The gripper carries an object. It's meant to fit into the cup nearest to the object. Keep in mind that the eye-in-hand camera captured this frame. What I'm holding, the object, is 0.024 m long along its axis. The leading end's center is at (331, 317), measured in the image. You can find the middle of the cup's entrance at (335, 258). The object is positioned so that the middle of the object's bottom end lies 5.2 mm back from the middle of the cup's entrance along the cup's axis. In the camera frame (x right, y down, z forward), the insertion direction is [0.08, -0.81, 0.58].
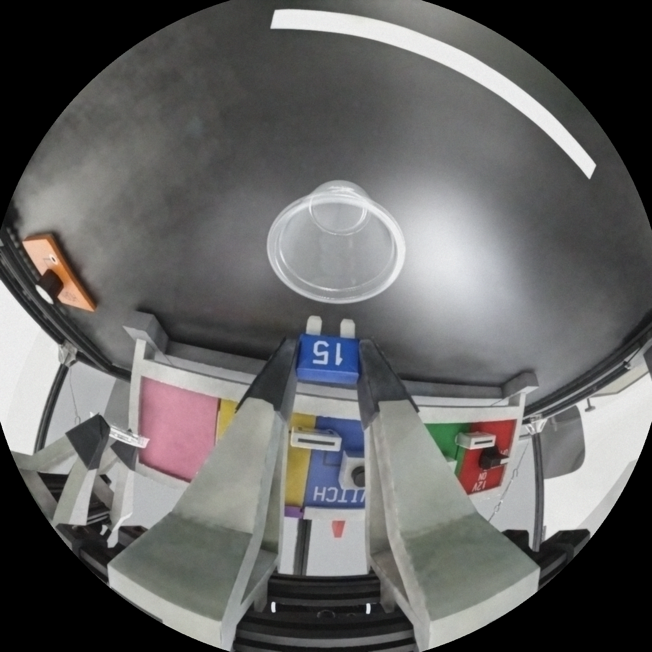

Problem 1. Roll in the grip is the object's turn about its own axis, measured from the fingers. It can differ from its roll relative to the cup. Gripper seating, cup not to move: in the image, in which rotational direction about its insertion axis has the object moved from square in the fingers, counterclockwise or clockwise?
Clockwise
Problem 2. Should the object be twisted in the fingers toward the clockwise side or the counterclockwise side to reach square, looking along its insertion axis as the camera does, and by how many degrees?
the counterclockwise side, 3 degrees
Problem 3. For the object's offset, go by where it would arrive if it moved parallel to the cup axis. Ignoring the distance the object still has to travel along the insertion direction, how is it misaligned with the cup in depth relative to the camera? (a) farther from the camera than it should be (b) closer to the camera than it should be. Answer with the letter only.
a
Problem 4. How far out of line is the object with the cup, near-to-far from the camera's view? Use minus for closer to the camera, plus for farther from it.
+23.3 mm
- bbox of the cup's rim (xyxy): [275, 203, 395, 298]
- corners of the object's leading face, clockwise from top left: (310, 314), (353, 318), (353, 321), (309, 316)
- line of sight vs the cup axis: 38 degrees
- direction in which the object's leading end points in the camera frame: [0.08, -0.81, 0.58]
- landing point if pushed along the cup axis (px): (332, 307)
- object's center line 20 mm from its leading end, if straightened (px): (327, 367)
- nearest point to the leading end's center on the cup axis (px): (334, 269)
